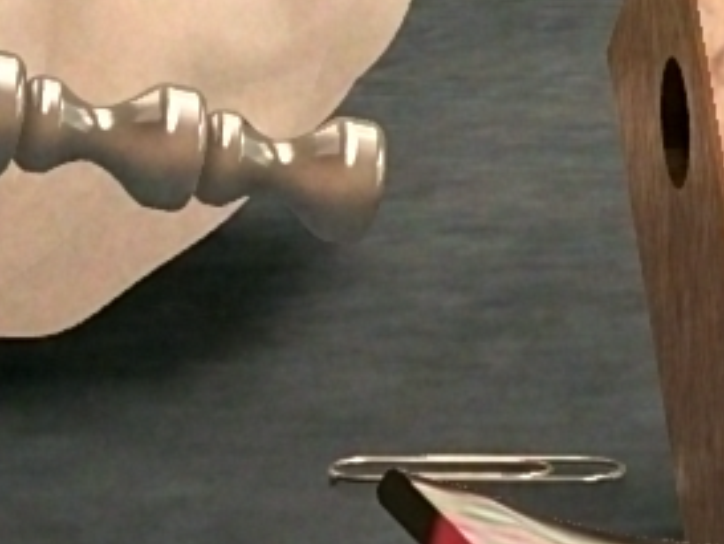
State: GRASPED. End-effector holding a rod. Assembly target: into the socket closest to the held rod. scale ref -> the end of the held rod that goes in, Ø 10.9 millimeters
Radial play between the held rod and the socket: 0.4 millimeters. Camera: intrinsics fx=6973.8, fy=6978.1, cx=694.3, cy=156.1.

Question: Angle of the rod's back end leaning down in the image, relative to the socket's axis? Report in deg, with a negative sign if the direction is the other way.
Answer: -13.0
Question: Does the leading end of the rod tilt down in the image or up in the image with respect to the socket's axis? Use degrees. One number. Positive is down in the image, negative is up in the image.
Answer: 13.0
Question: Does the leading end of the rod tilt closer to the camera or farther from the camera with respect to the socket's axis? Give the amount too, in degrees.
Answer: 4.4° farther
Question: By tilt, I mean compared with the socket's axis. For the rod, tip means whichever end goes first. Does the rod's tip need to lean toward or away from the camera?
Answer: It needs to lean toward the camera.
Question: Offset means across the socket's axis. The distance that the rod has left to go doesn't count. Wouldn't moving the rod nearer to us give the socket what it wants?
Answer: Yes
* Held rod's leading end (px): (371, 185)
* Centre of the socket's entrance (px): (675, 123)
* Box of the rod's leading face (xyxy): [352, 123, 390, 246]
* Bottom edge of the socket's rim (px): (678, 189)
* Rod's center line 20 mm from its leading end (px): (148, 145)
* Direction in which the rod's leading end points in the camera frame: [0.94, 0.17, 0.29]
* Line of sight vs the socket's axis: 77.5°
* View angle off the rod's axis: 76.0°
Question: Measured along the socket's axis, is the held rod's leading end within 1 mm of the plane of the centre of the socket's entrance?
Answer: No
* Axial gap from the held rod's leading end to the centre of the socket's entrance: 27 mm
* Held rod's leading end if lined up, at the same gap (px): (375, 140)
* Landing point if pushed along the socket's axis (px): (669, 167)
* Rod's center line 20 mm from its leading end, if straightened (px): (142, 198)
